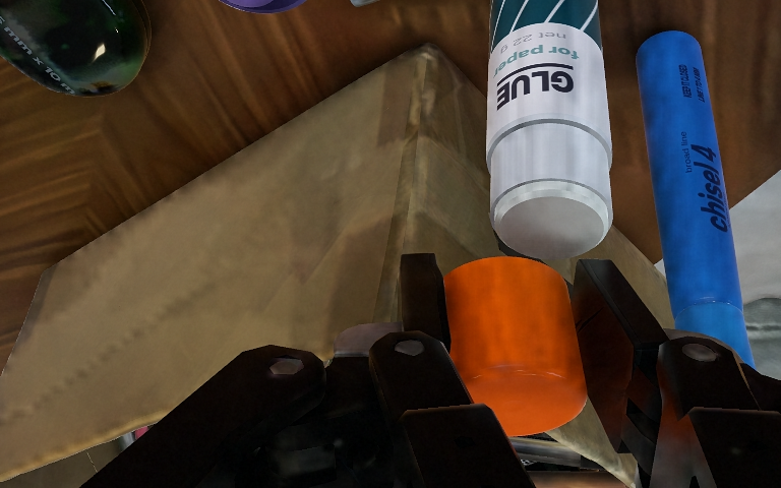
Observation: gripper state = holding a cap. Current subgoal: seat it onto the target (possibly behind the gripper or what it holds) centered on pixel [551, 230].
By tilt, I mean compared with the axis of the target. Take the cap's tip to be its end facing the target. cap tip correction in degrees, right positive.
6

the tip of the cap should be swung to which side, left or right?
right

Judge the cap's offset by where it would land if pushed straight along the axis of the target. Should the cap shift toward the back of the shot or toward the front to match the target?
Toward the front

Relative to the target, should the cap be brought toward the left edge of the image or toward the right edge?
It should be brought toward the right edge.

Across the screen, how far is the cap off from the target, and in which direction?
10.5 mm to the left

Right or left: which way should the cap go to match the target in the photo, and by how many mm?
Right, 10.5 mm
